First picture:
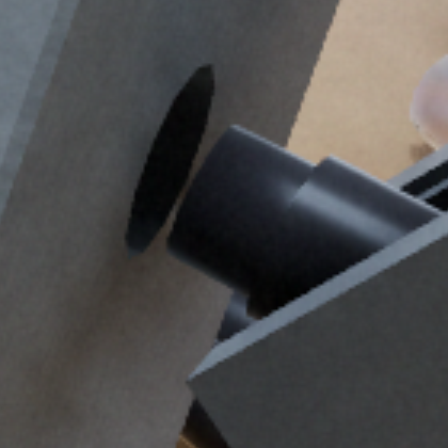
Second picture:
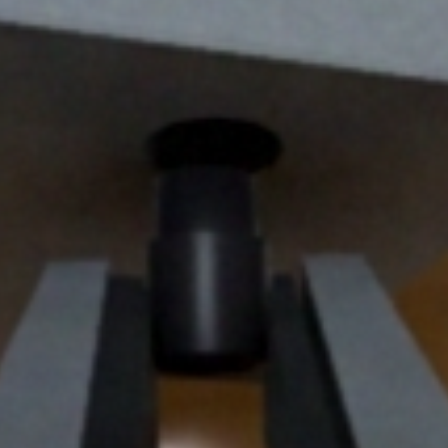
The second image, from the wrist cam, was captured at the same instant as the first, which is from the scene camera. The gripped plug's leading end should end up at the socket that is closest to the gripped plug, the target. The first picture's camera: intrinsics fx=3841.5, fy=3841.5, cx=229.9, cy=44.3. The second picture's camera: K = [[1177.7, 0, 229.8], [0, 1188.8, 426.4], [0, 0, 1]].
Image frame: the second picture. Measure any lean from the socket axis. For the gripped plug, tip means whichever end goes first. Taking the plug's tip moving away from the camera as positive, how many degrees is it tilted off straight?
-6°
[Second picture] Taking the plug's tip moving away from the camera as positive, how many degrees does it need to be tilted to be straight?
6°
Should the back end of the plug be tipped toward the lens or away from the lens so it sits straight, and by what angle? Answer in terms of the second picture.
Toward the lens, 6°
